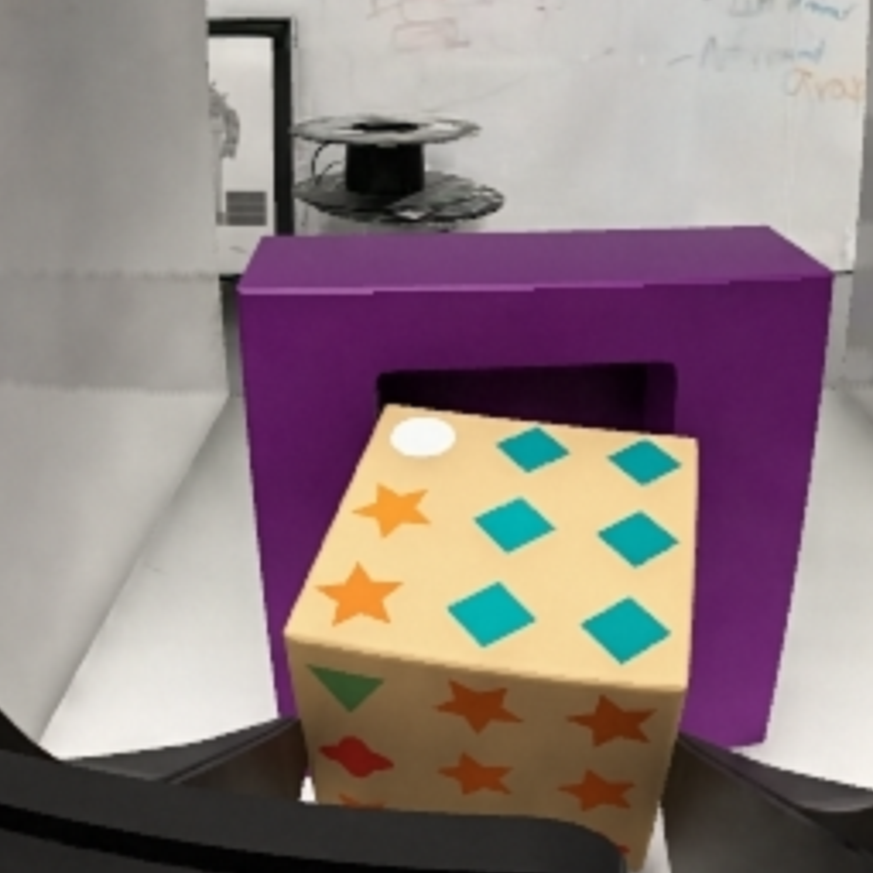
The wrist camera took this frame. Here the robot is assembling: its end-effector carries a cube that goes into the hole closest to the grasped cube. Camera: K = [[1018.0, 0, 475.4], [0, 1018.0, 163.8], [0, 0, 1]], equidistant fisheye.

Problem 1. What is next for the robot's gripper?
Tilt the cube's tail end 18° to the right and 9° nearer to the camera, pivoting on its leading end. Then push it straight in.
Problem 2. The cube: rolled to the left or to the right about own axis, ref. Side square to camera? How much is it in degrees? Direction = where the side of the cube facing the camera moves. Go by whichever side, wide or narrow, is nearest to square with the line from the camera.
6° left
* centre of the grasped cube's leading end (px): (534,531)
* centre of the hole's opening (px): (526,501)
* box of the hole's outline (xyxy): [373, 359, 679, 623]
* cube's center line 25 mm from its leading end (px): (513,625)
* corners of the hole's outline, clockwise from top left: (373,370), (679,359), (658,608), (383,623)
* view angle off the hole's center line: 31°
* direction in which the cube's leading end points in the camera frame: [0.19, -0.38, 0.90]
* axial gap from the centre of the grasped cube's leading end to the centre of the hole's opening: 13 mm
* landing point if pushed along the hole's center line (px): (525,499)
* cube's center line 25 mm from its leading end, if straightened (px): (553,604)
